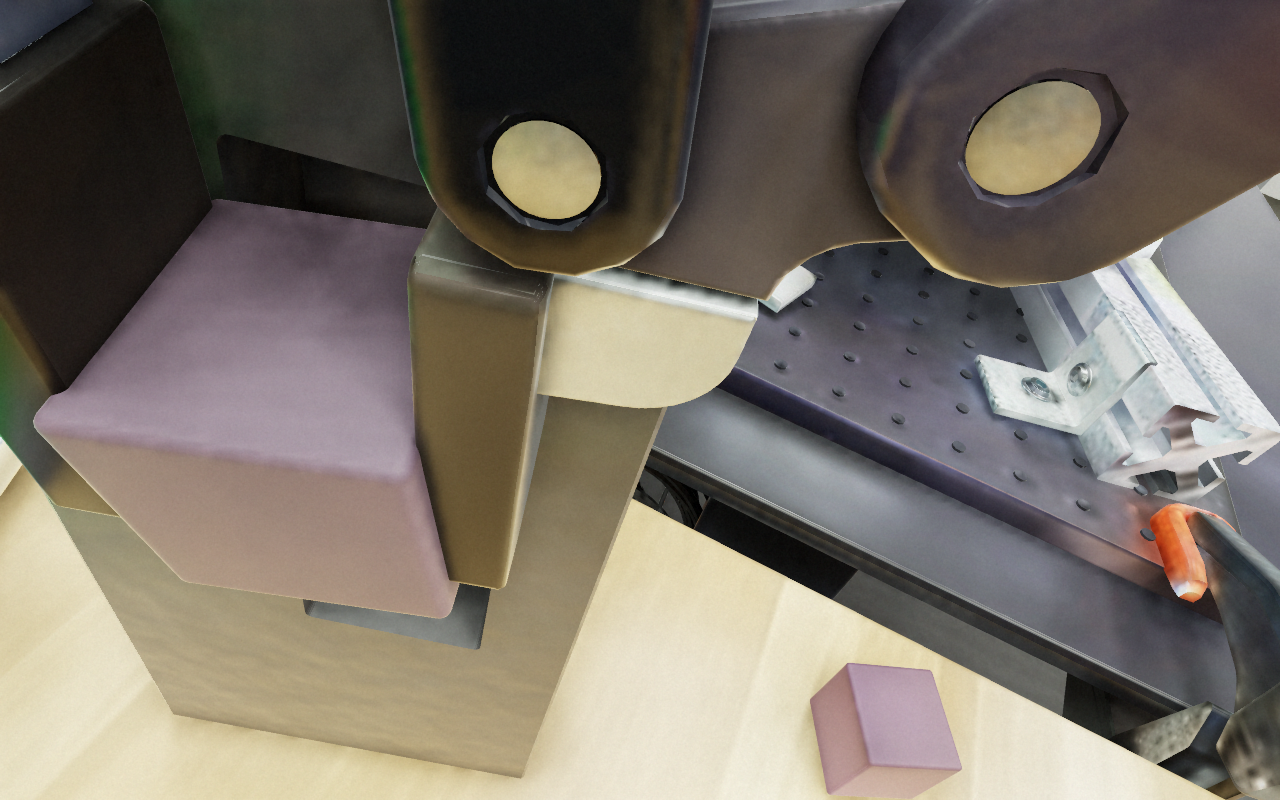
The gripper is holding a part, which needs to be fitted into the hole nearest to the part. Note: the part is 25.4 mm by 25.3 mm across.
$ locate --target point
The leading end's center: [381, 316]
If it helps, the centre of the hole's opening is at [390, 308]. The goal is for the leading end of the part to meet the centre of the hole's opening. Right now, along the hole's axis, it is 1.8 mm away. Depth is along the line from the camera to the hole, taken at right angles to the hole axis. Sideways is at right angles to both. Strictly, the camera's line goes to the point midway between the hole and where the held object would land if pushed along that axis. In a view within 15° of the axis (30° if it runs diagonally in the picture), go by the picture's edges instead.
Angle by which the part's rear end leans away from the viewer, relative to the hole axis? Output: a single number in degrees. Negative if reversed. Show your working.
Leading end at [381, 316]
20 mm back along its center line: [300, 482]
If it were straight, that would be at [293, 465]
The difference has a component of 14.3 px away from the viewer
At about 6.79 px/mm, that's 14.3 / 6.79 = 2.1 mm
Its rear end leans asin(2.1 / 20) = 6° that way, so its leading end points toward the viewer
So: 6

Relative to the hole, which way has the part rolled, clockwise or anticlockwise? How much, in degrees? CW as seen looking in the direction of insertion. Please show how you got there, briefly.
Across its leading end, its midline runs from [256, 298] to [505, 334]
Matched to the hole, that would run from [252, 285] to [505, 345]
So it's rolled about 8° anticlockwise
So: anticlockwise, 8 degrees

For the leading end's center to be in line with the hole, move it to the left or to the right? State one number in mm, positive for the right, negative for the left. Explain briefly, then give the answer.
Leading end at [381, 316], hole at [390, 308]
Gap along the axis ≈ 1.8 mm
Pushed straight in, it lands at [387, 305]
Its miss has a component of 4.9 px to the left
Scale that way ≈ 10.32 px/mm
Offset = 4.9 / 10.32 = 0.5 mm
So: 0.5

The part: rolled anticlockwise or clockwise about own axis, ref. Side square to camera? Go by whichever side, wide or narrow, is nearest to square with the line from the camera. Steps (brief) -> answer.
Across its leading end, its midline runs from [256, 298] to [505, 334]
Square to the camera, that would run from [251, 255] to [495, 369]
So it's rolled about 27° anticlockwise
So: anticlockwise

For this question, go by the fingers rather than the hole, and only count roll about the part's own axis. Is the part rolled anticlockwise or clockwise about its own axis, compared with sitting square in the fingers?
anticlockwise

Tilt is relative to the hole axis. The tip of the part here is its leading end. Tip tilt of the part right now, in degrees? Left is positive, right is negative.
+3°

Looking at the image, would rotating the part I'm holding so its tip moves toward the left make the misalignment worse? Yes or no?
Yes

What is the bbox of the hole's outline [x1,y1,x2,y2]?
[213, 130, 557, 437]

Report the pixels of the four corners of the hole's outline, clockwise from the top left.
[213, 130], [557, 221], [518, 437], [260, 377]

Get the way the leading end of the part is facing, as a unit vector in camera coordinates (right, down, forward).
[0.11, -0.77, 0.63]

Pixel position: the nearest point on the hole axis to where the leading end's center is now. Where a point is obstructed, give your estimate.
[384, 319]
